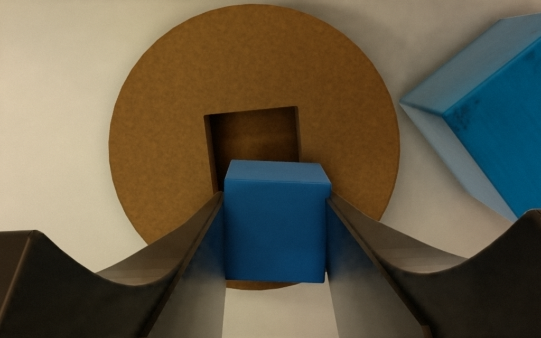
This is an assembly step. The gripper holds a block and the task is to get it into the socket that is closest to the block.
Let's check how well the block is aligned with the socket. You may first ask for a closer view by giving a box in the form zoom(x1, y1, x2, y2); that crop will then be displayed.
zoom(70, 48, 360, 338)
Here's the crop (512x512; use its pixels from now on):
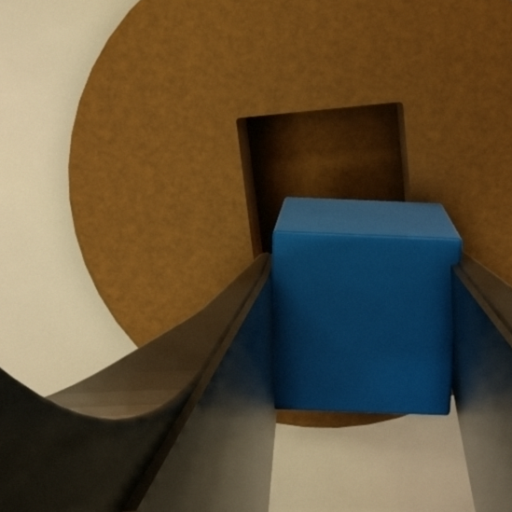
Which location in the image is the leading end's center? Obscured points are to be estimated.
[359, 276]
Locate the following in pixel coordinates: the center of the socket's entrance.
[327, 192]
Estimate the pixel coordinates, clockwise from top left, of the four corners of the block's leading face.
[284, 196], [442, 203], [432, 352], [280, 346]
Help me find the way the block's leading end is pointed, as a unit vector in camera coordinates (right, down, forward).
[-0.01, -0.21, 0.98]
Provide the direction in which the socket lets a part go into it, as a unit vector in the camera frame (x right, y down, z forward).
[-0.03, -0.22, 0.97]
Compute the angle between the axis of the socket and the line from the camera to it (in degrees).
11°
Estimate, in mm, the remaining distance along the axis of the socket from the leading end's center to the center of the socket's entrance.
Can't tell exactly from nearly end-on: roughly 0 to 3 mm. A side view would settle it.
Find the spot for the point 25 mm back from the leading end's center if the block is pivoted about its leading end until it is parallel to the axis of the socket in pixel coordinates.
[365, 321]
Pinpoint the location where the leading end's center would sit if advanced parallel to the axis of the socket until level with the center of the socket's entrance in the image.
[359, 275]
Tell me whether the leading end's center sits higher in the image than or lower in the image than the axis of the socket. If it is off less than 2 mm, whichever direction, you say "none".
lower
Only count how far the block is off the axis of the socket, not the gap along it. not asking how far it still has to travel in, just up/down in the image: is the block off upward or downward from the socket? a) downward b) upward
a
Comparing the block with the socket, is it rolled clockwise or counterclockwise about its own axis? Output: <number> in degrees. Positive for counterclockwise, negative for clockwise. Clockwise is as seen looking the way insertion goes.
-8
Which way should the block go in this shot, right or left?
It should go left.
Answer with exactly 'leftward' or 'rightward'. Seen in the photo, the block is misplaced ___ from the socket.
rightward
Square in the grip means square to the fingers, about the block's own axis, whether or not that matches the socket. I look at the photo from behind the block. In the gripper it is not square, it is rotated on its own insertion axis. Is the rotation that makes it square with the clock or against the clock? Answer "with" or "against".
against
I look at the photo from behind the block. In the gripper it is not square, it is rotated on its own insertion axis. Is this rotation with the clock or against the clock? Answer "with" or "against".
with
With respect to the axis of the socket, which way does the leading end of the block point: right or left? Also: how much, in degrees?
right, 1°
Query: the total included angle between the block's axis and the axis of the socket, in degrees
1°
